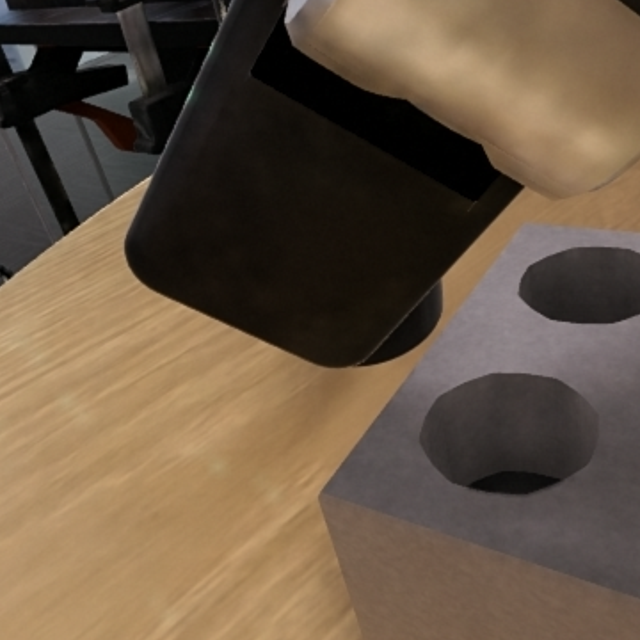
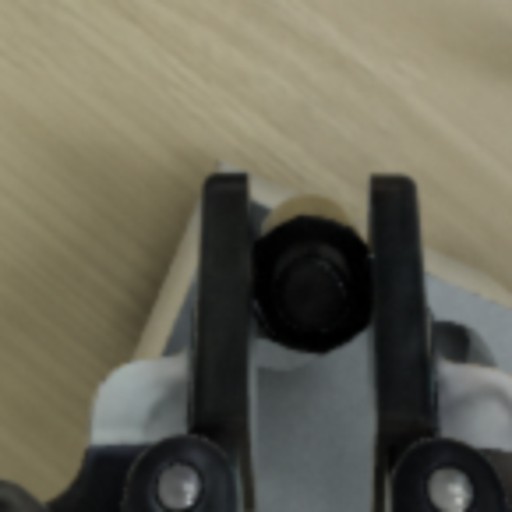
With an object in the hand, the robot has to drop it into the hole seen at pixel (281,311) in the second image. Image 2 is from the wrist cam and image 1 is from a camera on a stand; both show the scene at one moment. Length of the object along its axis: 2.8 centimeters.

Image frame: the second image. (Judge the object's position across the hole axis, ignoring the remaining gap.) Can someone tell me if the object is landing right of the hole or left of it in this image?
It's landing right of it.
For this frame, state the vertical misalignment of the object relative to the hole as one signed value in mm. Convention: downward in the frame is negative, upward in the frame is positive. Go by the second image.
+13.4 mm
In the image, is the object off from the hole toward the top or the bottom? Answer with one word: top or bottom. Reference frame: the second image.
top
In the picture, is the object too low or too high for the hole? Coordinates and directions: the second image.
It's too high in the picture.
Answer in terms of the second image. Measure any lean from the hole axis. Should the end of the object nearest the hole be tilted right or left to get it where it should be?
left
